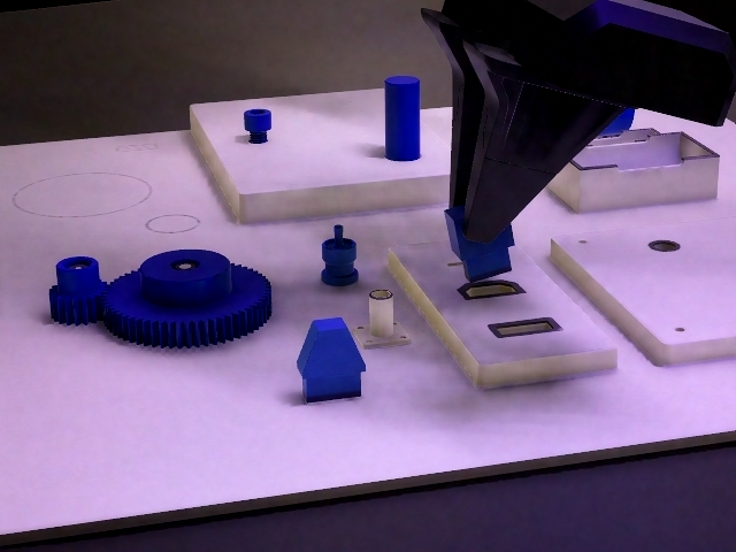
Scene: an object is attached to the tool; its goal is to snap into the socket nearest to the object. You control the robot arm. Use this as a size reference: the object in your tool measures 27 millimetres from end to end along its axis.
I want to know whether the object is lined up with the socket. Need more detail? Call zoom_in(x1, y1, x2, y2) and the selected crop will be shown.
zoom_in(450, 210, 570, 330)
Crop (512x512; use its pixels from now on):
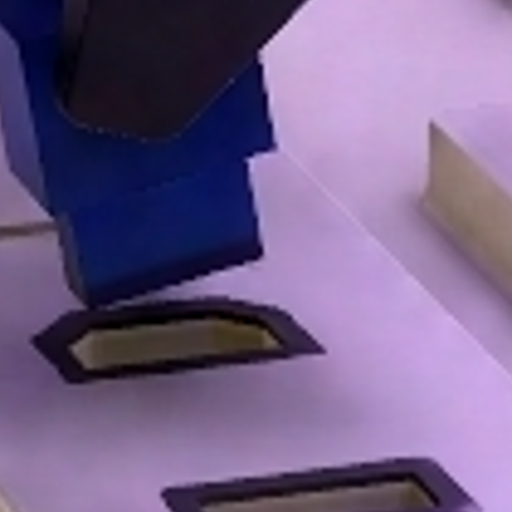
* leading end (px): (162, 268)
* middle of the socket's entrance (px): (169, 336)
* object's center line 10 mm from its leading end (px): (142, 164)
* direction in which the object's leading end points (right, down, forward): [0.20, 0.89, 0.41]
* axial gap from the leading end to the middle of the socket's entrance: 6.5 mm
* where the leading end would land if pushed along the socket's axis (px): (161, 338)
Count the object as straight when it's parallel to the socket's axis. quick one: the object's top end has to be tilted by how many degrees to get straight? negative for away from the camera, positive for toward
-3.4°
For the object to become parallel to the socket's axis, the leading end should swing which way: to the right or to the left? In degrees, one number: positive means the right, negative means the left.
-10.3
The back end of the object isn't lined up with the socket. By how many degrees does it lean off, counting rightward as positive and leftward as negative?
-10.3°
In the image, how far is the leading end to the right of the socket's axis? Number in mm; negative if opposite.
-0.7
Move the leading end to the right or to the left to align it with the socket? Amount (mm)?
right, 0.7 mm
